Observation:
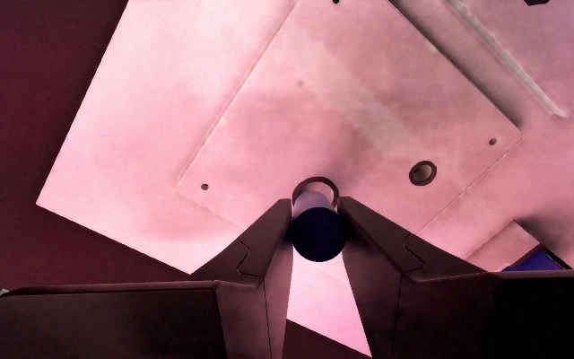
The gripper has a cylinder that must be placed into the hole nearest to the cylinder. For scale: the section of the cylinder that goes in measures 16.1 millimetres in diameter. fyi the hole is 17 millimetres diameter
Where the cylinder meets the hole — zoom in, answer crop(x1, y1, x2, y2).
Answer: crop(220, 100, 470, 350)
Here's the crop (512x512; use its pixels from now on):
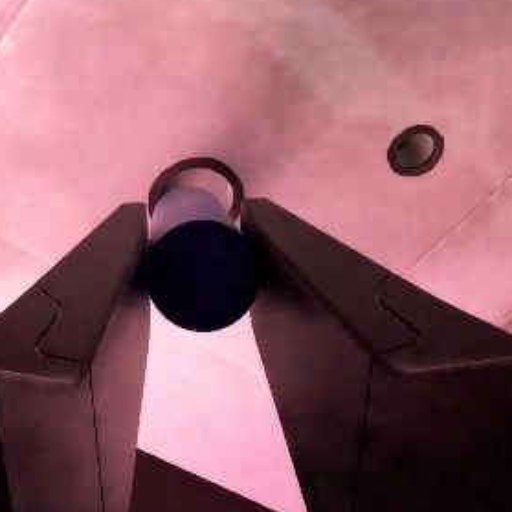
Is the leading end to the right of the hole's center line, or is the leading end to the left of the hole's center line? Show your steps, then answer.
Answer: Leading end at [188, 222], hole at [196, 201]
Gap along the axis ≈ 7.4 mm
Pushed straight in, it lands at [184, 204]
Its miss has a component of 11.8 px to the left
Scale that way ≈ 4.44 px/mm
Offset = 11.8 / 4.44 = 2.7 mm
Answer: Left
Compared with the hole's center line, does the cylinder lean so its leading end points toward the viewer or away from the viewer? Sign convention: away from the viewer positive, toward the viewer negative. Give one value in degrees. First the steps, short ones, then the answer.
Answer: If it were straight, the cylinder would be seen about 34° from end-on
It's seen about 9° from end-on
Its rear end leans 34 - 9 = 25° toward the viewer, so its leading end points away from the viewer
Answer: 25
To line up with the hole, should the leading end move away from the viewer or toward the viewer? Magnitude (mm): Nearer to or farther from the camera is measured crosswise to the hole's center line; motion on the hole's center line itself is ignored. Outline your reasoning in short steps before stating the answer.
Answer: Leading end at [188, 222], hole at [196, 201]
Gap along the axis ≈ 7.4 mm
Pushed straight in, it lands at [184, 204]
Its miss has a component of 0.5 px away from the viewer
Scale that way ≈ 3.76 px/mm
Offset = 0.5 / 3.76 = 0.1 mm
Answer: 0.1 mm toward
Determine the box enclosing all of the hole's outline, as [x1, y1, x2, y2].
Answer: [158, 168, 233, 233]
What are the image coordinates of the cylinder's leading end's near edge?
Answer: [179, 186]
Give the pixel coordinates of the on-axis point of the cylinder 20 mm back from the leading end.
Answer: [192, 238]
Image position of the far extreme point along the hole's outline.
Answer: [203, 232]
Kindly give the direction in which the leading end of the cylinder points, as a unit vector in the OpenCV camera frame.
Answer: [0.04, -0.06, 1.00]
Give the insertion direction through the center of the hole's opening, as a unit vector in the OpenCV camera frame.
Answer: [-0.06, -0.47, 0.88]
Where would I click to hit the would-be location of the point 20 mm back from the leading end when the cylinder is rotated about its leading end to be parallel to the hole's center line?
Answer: [202, 280]
